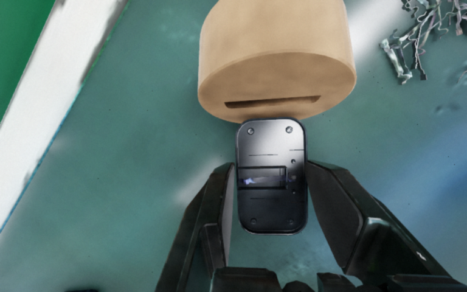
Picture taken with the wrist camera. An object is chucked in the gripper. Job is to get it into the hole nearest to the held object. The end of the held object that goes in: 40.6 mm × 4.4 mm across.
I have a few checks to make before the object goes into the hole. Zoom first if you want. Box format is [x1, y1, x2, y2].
[170, 62, 400, 292]
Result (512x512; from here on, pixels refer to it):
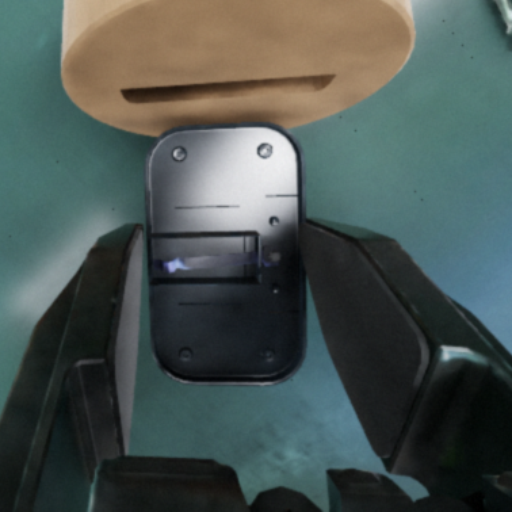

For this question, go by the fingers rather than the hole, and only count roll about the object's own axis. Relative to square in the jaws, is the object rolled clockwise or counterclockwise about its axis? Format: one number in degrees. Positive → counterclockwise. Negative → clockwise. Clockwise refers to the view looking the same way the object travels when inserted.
-0.3

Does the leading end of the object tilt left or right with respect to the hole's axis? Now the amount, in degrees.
Right, 1.3°

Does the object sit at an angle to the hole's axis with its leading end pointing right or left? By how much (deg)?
Right, 1.3°

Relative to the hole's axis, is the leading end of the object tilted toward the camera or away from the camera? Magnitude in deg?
Toward, 16.0°

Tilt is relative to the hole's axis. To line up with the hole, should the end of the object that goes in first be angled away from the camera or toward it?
away

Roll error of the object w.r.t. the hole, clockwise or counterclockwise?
Clockwise

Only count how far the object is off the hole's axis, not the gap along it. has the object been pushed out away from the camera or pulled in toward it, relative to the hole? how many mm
pushed out away from the camera, 16.1 mm

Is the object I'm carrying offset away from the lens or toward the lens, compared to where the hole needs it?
It's offset away from the lens.

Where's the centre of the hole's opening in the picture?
(223, 90)

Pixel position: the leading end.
(221, 124)

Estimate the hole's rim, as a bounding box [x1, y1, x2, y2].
[122, 74, 336, 103]

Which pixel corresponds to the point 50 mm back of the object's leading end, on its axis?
(225, 312)

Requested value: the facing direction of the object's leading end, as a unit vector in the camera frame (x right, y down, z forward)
[-0.04, -1.00, -0.08]

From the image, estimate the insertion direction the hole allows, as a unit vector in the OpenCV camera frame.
[0.00, -0.98, 0.20]

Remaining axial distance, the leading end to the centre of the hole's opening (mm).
1.8 mm
